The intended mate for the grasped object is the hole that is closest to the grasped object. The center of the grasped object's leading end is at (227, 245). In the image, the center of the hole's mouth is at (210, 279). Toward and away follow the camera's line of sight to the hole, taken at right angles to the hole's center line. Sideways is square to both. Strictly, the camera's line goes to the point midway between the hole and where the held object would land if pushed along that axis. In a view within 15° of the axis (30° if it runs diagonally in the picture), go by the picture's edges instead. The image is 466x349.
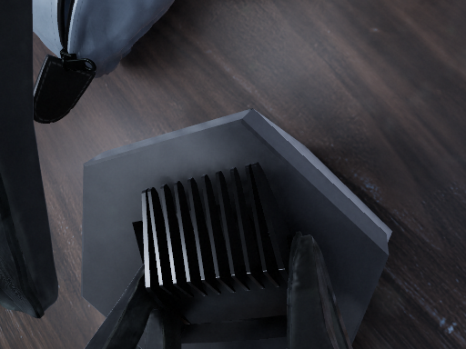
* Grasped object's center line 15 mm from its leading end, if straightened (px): (213, 271)
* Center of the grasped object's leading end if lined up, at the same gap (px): (206, 288)
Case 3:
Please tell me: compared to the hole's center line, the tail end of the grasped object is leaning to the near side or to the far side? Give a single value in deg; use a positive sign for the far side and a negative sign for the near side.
0
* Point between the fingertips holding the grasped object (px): (228, 261)
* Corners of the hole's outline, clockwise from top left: (121, 224), (254, 197), (302, 336), (176, 344)
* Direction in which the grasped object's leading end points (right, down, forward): [0.27, -0.37, 0.89]
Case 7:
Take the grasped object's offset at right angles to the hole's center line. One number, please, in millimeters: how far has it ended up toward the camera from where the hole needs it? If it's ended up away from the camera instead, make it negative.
+21.5 mm
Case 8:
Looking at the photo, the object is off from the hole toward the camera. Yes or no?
Yes
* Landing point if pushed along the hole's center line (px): (232, 236)
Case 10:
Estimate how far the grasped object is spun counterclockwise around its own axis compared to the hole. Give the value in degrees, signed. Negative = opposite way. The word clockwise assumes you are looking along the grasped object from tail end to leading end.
0
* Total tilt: 1°
